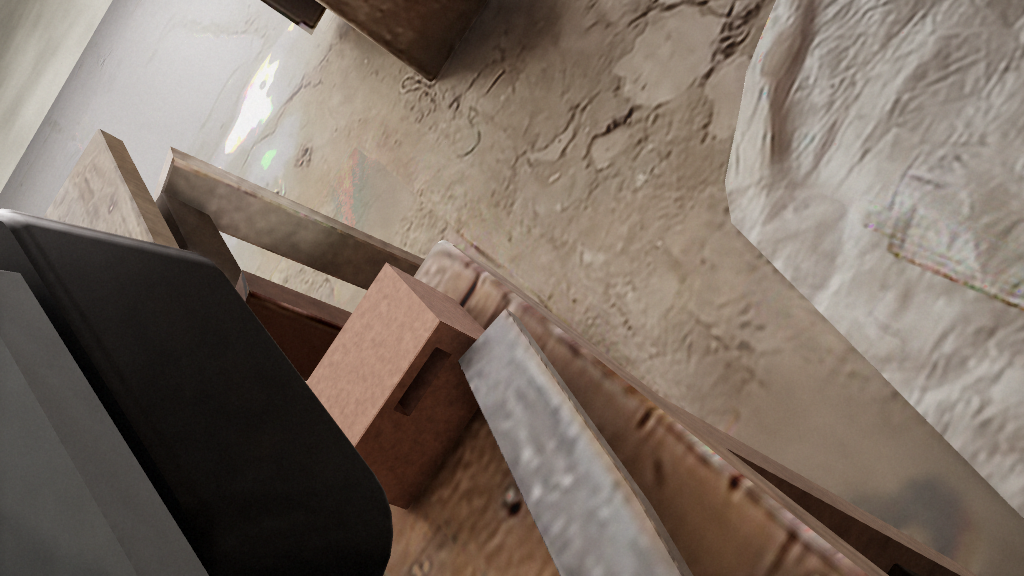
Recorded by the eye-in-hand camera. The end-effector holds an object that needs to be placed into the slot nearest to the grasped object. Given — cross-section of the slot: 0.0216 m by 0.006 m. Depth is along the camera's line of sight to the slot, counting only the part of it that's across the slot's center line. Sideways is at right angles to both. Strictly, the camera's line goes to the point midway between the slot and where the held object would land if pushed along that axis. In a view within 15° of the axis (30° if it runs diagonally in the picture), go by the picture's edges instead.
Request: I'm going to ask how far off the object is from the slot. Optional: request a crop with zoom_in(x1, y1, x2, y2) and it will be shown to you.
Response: zoom_in(340, 140, 750, 550)
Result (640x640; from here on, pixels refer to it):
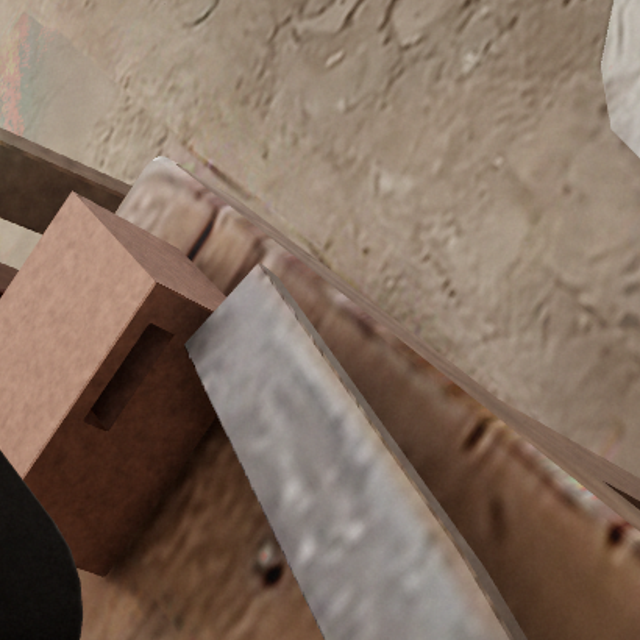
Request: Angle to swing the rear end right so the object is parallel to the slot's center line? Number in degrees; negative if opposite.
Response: 8
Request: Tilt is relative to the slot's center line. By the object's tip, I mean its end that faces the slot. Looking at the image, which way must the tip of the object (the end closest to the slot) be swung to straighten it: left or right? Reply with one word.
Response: left
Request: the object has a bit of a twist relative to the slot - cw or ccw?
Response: cw
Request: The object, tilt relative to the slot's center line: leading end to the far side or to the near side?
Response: Far side
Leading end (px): (230, 307)
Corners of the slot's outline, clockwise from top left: (149, 322), (174, 334), (107, 432), (82, 421)
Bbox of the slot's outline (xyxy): [82, 322, 174, 432]
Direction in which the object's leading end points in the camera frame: [-0.29, -0.43, 0.85]
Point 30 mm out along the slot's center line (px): (199, 467)
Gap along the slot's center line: 3 mm
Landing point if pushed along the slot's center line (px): (224, 300)
